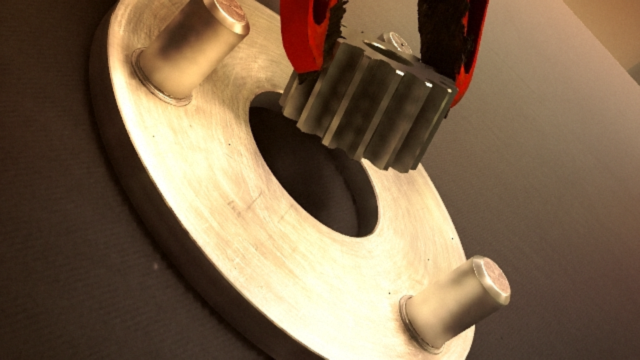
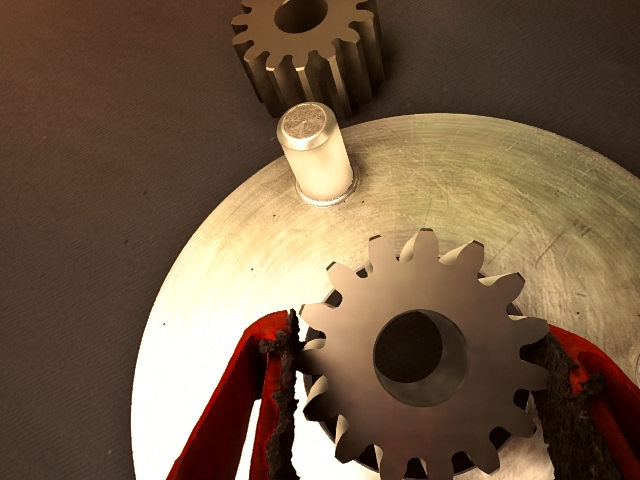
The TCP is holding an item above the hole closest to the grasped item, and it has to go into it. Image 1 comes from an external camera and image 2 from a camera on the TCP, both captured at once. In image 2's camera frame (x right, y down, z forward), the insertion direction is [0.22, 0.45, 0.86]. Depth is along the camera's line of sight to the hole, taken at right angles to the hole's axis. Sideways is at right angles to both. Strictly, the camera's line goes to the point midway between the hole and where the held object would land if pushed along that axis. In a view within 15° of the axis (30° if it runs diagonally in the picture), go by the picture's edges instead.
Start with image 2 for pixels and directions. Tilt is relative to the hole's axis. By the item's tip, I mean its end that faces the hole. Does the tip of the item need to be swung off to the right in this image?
Yes.

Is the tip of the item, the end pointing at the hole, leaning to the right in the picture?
No

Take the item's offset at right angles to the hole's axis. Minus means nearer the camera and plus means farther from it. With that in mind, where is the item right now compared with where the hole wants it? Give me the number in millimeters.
-1 mm

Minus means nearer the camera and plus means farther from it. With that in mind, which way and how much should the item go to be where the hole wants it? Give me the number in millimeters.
+1 mm

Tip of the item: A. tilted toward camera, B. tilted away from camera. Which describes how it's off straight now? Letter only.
B

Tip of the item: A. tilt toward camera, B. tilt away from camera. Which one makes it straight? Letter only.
A
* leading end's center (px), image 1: (347, 134)
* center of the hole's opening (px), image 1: (317, 160)
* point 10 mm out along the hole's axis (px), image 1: (342, 139)
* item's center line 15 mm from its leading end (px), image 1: (371, 87)
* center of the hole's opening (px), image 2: (413, 356)
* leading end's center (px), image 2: (405, 345)
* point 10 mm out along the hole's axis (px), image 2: (410, 342)
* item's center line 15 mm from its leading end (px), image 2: (413, 352)
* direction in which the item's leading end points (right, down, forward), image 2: [0.05, 0.11, 0.99]
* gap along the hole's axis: 1.2 cm
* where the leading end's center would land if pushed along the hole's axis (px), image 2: (410, 360)
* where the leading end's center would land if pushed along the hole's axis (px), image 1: (319, 158)
